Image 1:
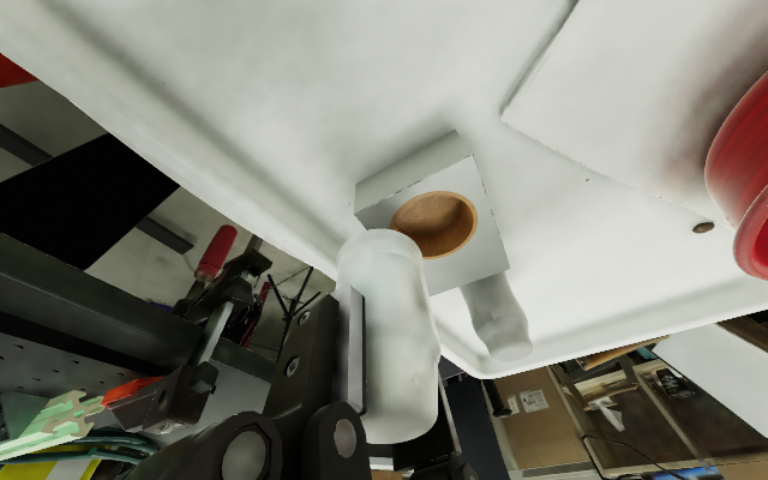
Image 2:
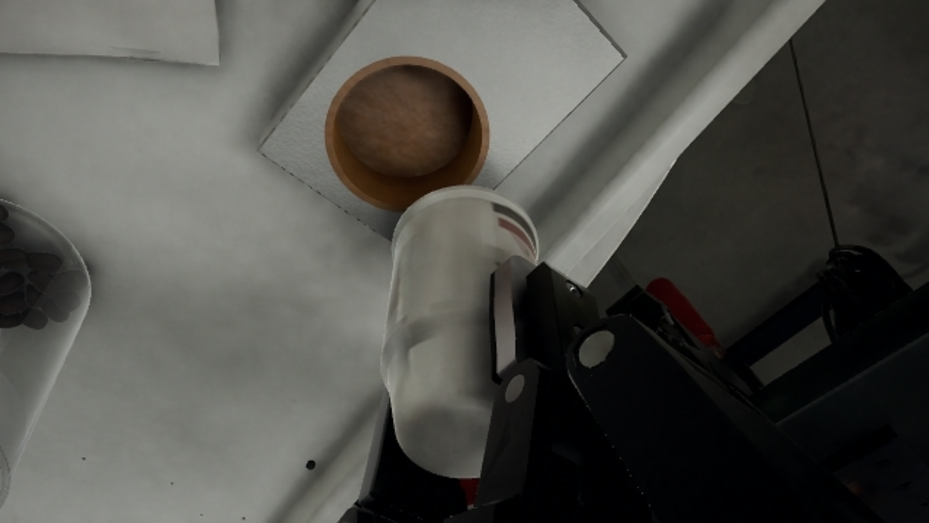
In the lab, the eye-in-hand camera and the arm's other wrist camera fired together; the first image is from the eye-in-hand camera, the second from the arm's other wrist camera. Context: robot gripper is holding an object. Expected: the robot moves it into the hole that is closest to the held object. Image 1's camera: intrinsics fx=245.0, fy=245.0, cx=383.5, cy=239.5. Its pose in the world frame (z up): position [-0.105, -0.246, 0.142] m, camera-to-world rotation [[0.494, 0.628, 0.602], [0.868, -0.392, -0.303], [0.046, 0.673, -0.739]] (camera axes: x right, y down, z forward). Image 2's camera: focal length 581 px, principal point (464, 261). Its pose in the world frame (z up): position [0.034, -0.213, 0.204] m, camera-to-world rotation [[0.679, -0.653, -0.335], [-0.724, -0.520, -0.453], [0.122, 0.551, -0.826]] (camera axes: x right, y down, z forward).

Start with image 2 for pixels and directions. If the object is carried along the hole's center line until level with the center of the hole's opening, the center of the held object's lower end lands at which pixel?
(458, 217)
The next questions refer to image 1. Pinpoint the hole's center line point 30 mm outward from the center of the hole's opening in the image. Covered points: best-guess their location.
(445, 270)
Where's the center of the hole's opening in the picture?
(433, 229)
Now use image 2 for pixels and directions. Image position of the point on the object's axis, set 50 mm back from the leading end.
(464, 369)
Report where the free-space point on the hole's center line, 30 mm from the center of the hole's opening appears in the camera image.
(413, 184)
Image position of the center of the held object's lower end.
(465, 248)
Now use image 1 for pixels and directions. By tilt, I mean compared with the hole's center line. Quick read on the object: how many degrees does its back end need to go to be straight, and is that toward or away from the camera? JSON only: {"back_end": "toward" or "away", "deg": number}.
{"back_end": "away", "deg": 7}
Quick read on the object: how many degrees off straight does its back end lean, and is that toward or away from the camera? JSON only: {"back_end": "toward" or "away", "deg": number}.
{"back_end": "toward", "deg": 7}
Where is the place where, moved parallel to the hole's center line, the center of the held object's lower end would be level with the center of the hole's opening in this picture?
(378, 238)
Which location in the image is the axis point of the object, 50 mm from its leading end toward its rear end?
(384, 357)
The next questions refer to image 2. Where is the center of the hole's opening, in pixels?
(408, 140)
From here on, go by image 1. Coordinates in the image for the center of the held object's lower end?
(379, 263)
